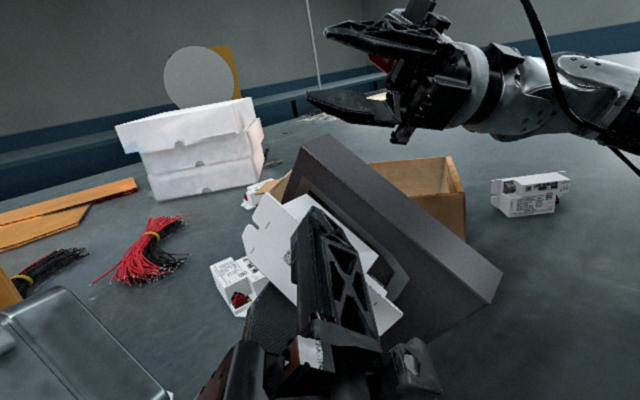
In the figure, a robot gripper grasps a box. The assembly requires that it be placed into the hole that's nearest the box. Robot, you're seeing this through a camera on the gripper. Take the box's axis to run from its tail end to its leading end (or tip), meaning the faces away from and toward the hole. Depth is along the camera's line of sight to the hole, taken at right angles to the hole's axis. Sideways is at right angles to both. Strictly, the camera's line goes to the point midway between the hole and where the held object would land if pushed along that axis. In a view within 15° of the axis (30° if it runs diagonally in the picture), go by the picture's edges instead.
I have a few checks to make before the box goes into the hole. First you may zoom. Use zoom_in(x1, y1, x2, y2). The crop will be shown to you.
zoom_in(240, 150, 460, 370)
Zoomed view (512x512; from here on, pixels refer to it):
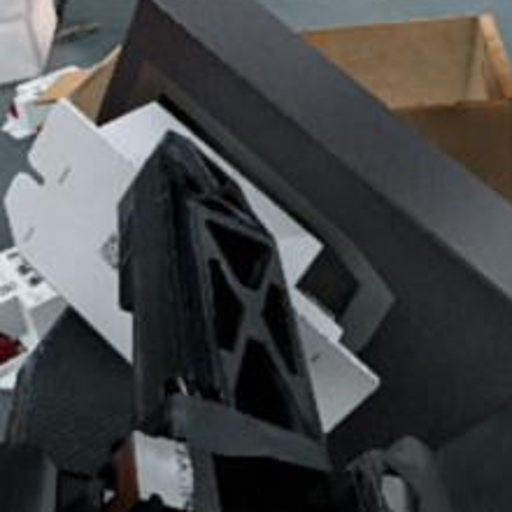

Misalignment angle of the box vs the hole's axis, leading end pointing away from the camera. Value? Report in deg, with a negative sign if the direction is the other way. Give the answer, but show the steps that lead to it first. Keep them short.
If it were straight, the box would be seen about 52° from end-on
It's seen about 35° from end-on
Its tail end leans 52 - 35 = 17° closer to the camera, so its leading end points farther from the camera
Answer: 17
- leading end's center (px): (213, 245)
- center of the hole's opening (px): (229, 233)
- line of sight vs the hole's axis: 50°
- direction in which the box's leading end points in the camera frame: [0.46, -0.25, 0.86]
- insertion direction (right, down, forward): [0.62, -0.39, 0.68]
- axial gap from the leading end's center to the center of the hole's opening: 6.8 mm
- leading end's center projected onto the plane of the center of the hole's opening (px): (230, 231)
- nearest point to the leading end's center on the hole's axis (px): (213, 247)
